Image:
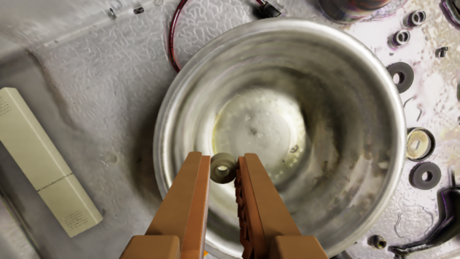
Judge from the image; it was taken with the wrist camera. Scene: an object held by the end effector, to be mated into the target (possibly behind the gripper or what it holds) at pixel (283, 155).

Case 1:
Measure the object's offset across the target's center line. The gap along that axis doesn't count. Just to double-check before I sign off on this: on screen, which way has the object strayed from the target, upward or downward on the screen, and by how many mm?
Upward, 6.5 mm
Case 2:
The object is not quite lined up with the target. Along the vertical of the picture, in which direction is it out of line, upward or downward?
Upward
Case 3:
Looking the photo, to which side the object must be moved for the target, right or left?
Right
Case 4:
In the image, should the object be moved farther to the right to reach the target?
Yes
